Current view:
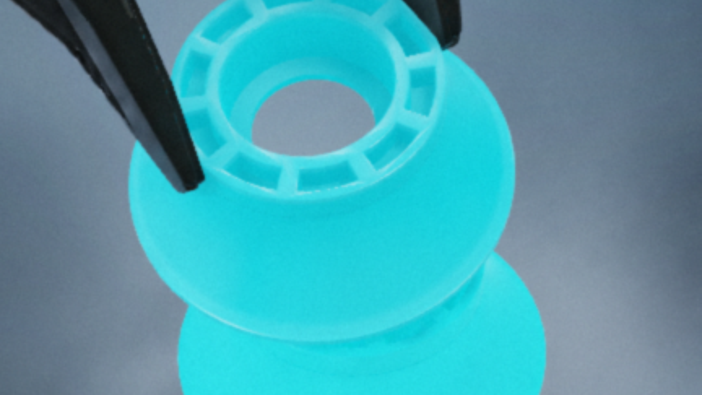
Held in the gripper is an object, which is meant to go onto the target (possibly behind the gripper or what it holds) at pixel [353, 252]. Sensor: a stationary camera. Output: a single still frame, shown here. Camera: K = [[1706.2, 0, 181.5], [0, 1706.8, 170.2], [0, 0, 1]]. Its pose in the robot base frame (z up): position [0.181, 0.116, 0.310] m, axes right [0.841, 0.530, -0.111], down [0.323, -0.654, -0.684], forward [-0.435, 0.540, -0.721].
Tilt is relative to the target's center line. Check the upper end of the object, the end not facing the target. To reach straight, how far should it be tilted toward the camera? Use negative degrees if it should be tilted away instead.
-10.4°
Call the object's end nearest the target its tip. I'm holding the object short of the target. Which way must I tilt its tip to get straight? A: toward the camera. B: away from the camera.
A
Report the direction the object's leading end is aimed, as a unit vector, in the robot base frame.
[-0.07, 0.17, -0.98]
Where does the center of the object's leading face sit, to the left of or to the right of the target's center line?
Left
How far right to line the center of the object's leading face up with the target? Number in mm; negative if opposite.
4.6
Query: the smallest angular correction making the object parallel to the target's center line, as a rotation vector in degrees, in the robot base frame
[-10, -4, 0]
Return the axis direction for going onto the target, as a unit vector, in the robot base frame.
[0.00, 0.00, -1.00]
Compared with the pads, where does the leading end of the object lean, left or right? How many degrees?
Right, 0.2°
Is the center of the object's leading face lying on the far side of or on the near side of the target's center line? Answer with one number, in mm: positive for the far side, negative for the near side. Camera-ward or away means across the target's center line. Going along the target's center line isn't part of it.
11.3
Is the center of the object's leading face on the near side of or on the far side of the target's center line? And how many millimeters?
Far side, 11.3 mm
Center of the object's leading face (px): [319, 172]
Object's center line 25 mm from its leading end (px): [306, 84]
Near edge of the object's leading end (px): [331, 344]
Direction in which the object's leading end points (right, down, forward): [0.14, 0.54, 0.83]
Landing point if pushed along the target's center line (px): [321, 202]
